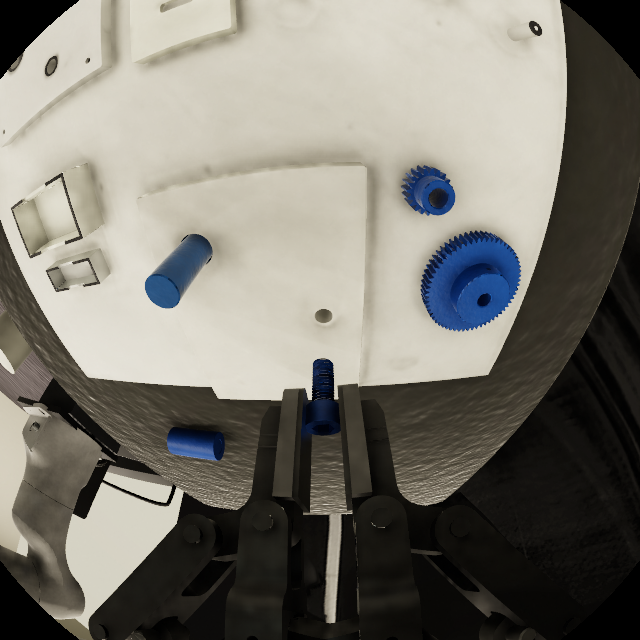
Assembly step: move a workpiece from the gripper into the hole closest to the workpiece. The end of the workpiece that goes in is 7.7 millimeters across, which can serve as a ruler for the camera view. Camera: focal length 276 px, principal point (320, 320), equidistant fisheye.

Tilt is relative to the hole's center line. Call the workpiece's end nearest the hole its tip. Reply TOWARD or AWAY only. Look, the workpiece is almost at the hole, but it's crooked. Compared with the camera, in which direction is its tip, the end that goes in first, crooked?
TOWARD

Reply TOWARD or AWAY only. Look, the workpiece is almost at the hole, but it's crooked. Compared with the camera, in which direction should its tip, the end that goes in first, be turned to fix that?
AWAY

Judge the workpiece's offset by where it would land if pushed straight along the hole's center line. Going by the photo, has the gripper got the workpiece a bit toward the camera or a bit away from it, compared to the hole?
A bit toward the camera, 10 mm.
